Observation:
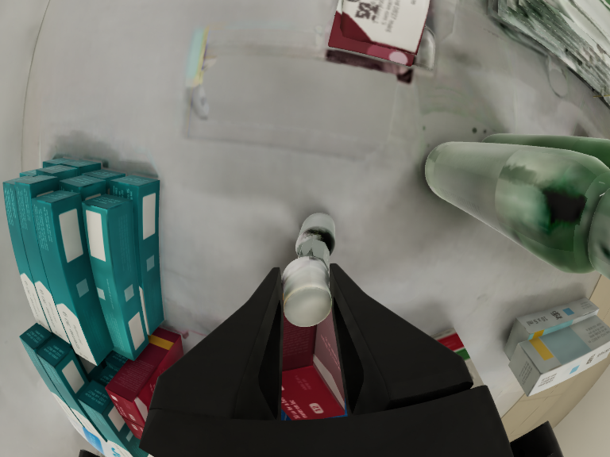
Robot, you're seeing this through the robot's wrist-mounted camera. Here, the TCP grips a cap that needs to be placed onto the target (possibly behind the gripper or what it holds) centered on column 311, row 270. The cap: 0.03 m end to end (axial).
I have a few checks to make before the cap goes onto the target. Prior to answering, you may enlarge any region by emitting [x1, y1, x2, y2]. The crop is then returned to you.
[250, 230, 380, 360]
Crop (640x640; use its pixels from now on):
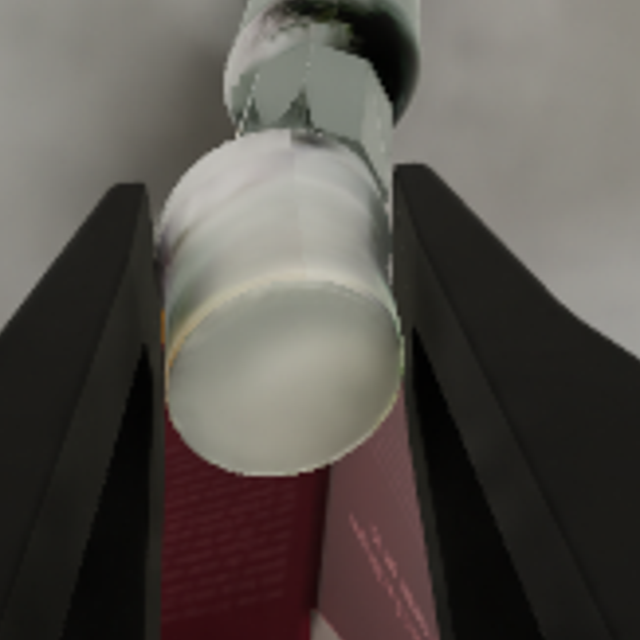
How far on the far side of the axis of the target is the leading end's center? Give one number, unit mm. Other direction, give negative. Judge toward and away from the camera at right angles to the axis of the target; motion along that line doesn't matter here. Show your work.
Leading end at [269, 230], target at [302, 199]
Gap along the axis ≈ 10.0 mm
Pushed straight on, it lands at [279, 184]
Its miss has a component of 10.7 px toward the camera
Scale that way ≈ 8.66 px/mm
Offset = 10.7 / 8.66 = 1.2 mm
Answer: -1.2
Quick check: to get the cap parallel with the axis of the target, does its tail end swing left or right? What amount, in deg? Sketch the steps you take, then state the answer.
Leading end at [269, 230]
20 mm back along its center line: [279, 325]
If it were straight, that would be at [245, 344]
The difference has a component of 29.4 px right
At about 12.33 px/mm, that's 29.4 / 12.33 = 2.4 mm
Its tail end leans asin(2.4 / 20) = 7° that way, so its leading end points left
Answer: 7° left
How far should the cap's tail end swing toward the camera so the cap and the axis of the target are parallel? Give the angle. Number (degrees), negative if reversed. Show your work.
If it were straight, the cap would be seen about 29° from end-on
It's seen about 23° from end-on
Its tail end leans 29 - 23 = 6° toward the camera, so its leading end points away from the camera
Answer: -6
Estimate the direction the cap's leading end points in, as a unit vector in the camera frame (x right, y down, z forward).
[-0.04, -0.22, 0.97]
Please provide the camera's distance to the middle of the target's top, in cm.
13.5 cm
